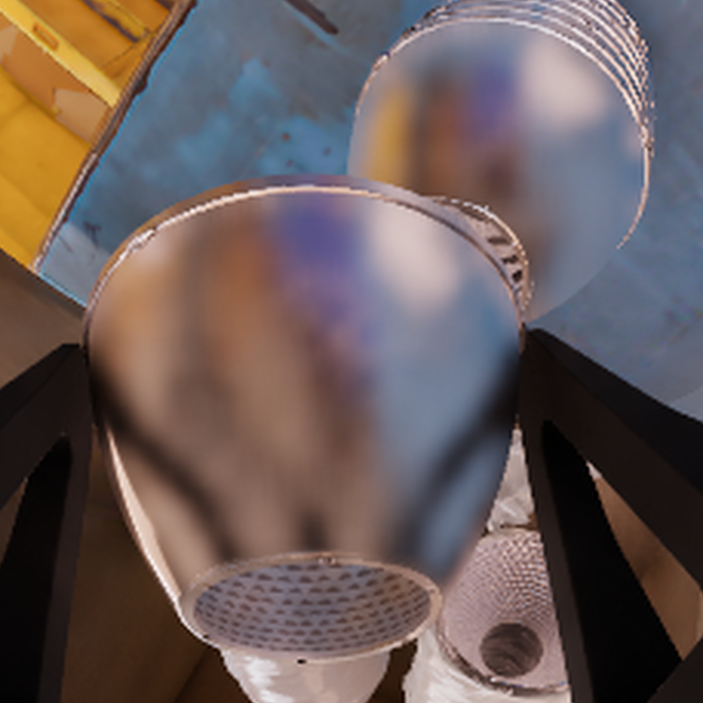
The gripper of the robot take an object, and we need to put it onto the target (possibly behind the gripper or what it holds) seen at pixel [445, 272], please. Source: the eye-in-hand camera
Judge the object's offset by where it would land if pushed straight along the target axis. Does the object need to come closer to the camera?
Yes.
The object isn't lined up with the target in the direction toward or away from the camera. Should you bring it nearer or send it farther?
Nearer
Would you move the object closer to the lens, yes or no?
Yes
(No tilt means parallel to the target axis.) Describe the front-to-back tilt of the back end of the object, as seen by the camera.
Leaning toward the camera
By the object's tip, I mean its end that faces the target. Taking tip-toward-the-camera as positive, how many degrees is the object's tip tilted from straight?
-10 degrees
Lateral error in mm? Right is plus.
-13 mm
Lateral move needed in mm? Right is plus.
13 mm
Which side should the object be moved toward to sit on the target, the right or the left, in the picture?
right
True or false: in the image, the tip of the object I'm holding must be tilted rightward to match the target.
True
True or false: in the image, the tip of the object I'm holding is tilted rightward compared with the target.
False
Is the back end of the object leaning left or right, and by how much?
Right, 25°
